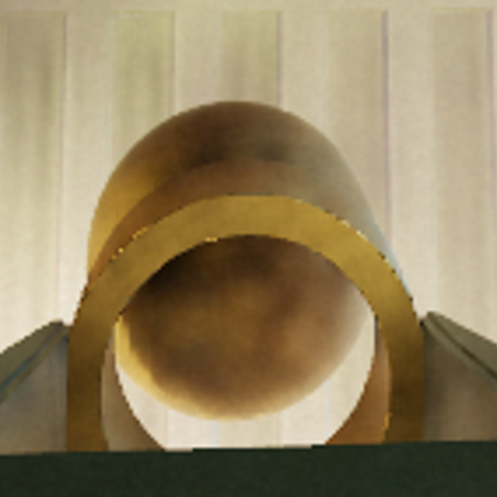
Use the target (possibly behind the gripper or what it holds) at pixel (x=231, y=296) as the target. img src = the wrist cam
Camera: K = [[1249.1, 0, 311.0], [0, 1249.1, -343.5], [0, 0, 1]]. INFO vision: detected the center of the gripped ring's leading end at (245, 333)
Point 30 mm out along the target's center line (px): (229, 386)
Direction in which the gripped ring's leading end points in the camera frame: [-0.06, 0.14, 0.99]
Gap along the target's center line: 2 mm
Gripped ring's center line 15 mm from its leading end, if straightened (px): (245, 378)
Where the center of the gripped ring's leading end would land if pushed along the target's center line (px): (245, 326)

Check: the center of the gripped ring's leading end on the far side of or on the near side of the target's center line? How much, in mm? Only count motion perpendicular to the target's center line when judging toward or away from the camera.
Far side, 3 mm

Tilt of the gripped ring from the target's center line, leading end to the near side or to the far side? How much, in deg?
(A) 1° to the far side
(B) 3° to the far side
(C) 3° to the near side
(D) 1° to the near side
C

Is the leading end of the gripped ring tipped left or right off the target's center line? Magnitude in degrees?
0°
